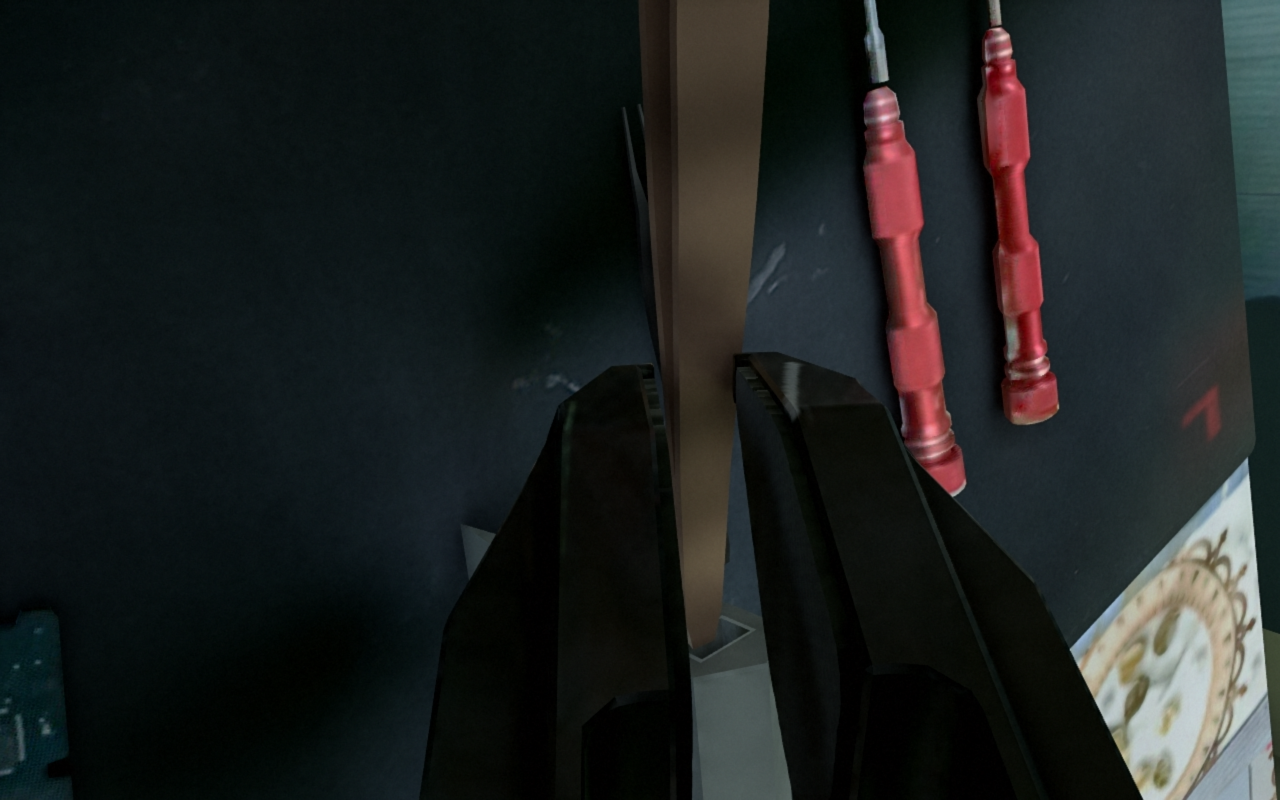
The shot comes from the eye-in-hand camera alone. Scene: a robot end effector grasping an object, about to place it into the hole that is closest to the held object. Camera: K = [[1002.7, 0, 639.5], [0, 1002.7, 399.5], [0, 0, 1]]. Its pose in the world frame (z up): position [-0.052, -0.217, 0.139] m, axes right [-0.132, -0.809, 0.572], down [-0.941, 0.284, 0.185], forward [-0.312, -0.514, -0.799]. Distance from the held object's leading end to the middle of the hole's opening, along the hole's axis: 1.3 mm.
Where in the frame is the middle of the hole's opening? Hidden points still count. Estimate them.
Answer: (712, 638)
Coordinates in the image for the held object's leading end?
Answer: (699, 638)
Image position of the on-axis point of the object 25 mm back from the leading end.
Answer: (699, 488)
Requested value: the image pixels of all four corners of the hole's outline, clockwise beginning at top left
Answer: (673, 645), (721, 618), (750, 630), (702, 659)
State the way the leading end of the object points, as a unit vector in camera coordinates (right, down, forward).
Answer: [0.03, 0.83, 0.56]
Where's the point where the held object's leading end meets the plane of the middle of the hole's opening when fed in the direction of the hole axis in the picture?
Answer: (699, 647)
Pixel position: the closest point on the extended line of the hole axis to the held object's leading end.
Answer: (711, 629)
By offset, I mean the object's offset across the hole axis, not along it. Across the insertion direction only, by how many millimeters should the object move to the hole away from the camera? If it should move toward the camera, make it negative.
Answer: +2 mm
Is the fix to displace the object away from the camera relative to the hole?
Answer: Yes
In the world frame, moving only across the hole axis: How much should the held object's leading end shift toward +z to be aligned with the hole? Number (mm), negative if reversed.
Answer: -1
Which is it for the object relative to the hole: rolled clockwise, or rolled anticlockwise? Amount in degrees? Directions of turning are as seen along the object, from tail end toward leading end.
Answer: 14.7° clockwise
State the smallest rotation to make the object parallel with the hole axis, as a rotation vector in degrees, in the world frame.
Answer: [1, 16, -7]
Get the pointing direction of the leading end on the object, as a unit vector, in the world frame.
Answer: [-0.96, -0.08, -0.28]
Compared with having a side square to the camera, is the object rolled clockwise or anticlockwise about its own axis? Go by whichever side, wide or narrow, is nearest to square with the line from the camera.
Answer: anticlockwise
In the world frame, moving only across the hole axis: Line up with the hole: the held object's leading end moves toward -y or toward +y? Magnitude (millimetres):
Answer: 3 mm -y
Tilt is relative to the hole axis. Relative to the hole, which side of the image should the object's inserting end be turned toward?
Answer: Right
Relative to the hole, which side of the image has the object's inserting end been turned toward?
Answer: Left
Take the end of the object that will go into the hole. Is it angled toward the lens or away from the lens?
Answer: Away from the lens
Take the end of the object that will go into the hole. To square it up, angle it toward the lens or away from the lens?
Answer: Toward the lens
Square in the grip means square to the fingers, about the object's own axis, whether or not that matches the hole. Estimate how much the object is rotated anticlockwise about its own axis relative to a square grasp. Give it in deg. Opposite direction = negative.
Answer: 26.9
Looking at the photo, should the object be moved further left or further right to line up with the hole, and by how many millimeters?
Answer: Further right, 2 mm
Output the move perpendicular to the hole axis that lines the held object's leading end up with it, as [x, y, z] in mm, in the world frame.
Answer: [-0.1, -2.7, -0.8]
